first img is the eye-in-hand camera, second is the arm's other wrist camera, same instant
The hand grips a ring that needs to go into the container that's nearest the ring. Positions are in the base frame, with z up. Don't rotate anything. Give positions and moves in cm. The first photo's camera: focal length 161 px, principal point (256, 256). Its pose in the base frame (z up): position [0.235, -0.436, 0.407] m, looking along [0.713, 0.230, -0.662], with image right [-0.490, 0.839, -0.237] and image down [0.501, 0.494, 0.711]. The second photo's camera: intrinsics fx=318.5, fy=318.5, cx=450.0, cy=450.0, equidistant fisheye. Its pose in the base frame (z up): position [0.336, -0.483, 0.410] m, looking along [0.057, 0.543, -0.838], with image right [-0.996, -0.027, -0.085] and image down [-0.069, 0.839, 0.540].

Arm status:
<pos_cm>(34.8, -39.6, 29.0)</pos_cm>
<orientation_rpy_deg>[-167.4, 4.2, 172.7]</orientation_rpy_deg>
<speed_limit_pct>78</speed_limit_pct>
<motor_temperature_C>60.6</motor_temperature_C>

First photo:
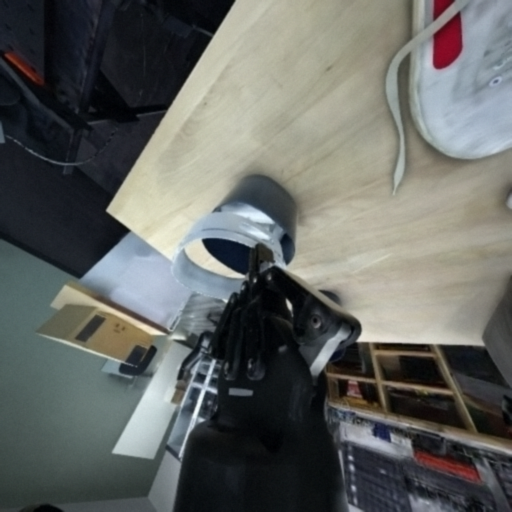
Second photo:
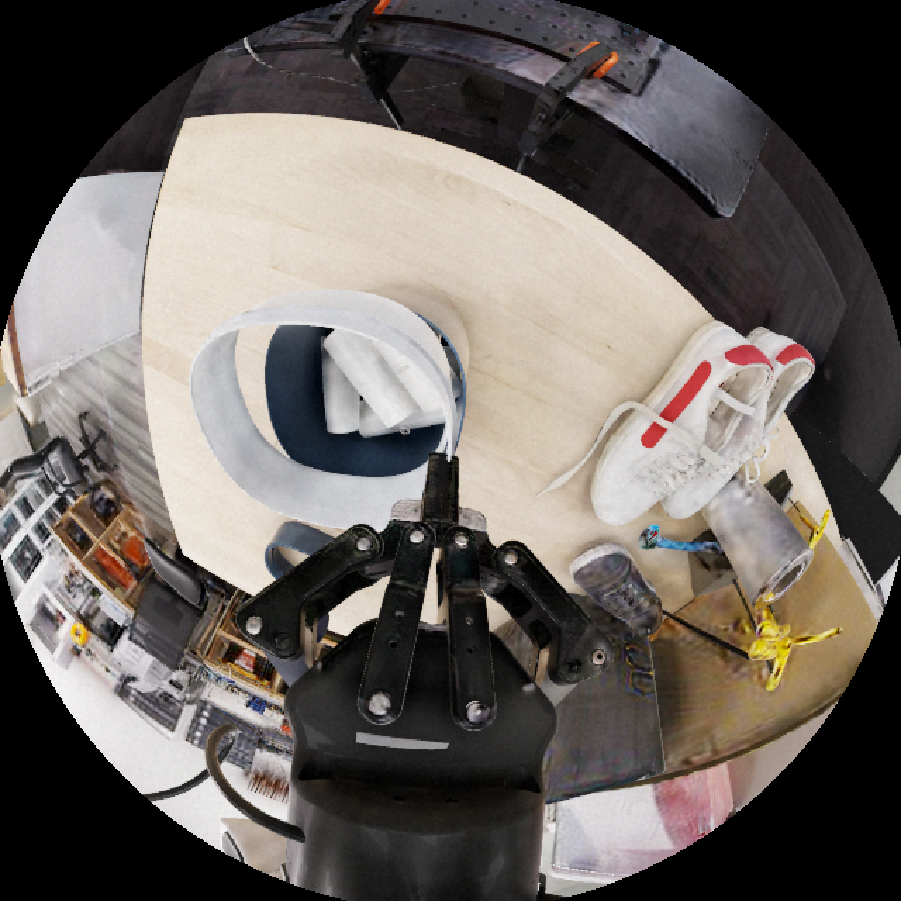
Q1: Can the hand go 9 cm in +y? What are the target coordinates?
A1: (34.8, -30.6, 29.0)
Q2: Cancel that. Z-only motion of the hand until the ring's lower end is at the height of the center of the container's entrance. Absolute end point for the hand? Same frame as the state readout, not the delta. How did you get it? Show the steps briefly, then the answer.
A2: Now at (34.8, -39.6, 29.0)
Move by (0.0, 0.0, -1.9)
x: 34.8 + 0.0 = 34.8
y: -39.6 + 0.0 = -39.6
z: 29.0 - 1.9 = 27.1
So: (34.8, -39.6, 27.1)
